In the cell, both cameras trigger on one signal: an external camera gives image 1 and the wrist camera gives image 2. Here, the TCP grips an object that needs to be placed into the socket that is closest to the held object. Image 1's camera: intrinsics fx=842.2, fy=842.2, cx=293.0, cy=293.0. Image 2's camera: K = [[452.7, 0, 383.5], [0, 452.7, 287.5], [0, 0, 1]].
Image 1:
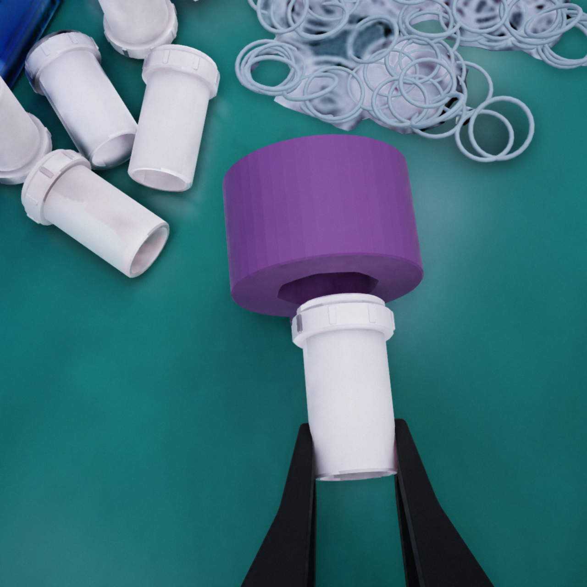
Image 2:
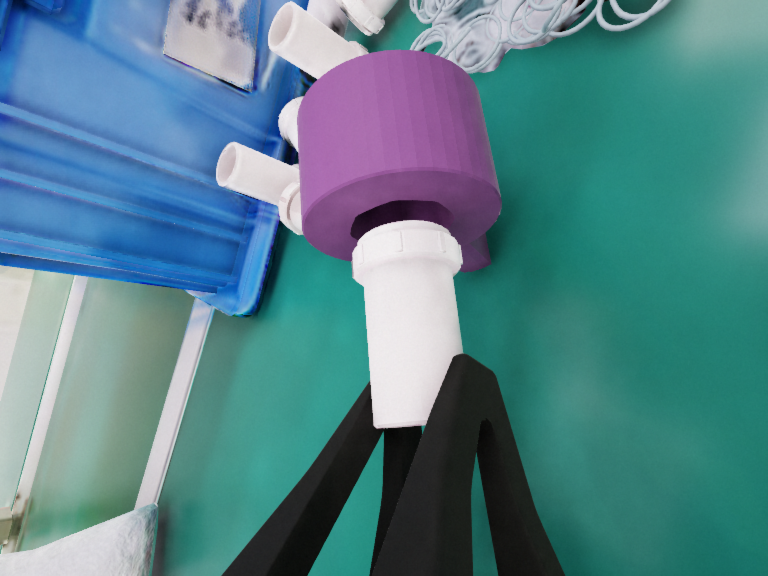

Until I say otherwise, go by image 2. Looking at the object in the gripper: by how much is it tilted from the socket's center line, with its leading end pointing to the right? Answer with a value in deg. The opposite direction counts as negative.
1
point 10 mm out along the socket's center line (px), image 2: (405, 257)
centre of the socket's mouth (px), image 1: (327, 289)
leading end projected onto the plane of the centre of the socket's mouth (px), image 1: (337, 284)
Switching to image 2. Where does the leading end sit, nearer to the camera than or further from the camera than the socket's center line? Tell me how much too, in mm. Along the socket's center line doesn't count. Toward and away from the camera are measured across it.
5.1 mm nearer
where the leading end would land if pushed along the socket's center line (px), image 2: (401, 218)
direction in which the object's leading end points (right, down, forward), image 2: [-0.08, -0.95, 0.31]
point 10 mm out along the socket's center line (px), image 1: (331, 320)
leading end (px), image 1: (340, 306)
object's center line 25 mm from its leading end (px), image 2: (412, 325)
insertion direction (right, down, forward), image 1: [-0.10, -0.95, 0.30]
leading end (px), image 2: (403, 240)
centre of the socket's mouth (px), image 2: (401, 226)
